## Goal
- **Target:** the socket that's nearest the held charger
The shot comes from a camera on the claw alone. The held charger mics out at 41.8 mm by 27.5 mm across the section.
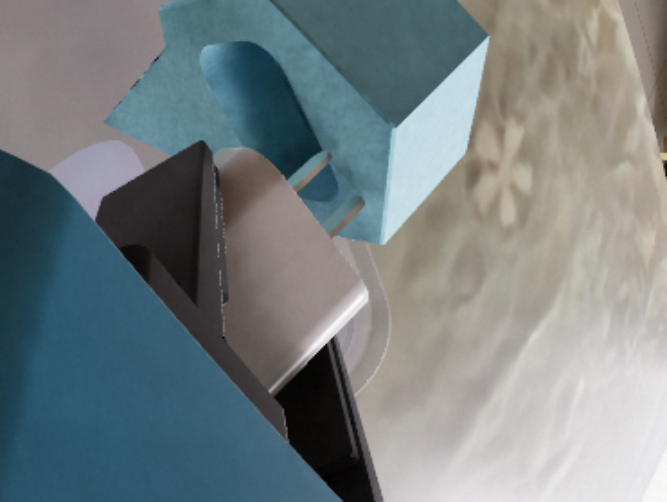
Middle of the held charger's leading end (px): [345, 175]
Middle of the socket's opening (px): [268, 125]
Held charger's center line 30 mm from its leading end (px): [245, 270]
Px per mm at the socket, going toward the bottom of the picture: 4.3
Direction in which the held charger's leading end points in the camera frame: [0.70, -0.67, 0.26]
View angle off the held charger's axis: 68 deg
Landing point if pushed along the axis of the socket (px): [348, 171]
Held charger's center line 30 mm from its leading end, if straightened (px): [252, 266]
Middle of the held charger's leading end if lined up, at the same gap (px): [264, 128]
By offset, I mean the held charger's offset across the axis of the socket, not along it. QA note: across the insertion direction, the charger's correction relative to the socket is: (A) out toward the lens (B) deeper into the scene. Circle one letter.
B
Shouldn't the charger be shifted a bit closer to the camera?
No
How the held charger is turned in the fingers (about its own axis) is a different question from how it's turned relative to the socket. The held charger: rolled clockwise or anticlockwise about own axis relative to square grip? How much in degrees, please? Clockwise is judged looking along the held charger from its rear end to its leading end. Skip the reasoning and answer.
Anticlockwise, 12 deg
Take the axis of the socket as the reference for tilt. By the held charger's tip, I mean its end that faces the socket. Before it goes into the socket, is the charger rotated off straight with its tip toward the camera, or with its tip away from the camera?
It's rotated with its tip toward the camera.
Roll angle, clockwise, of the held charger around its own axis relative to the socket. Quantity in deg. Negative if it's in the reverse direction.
-12
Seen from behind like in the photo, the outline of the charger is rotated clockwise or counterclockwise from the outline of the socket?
counterclockwise
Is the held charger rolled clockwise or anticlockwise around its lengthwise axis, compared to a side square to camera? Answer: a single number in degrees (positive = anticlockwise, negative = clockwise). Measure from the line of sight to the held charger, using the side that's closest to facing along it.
-21
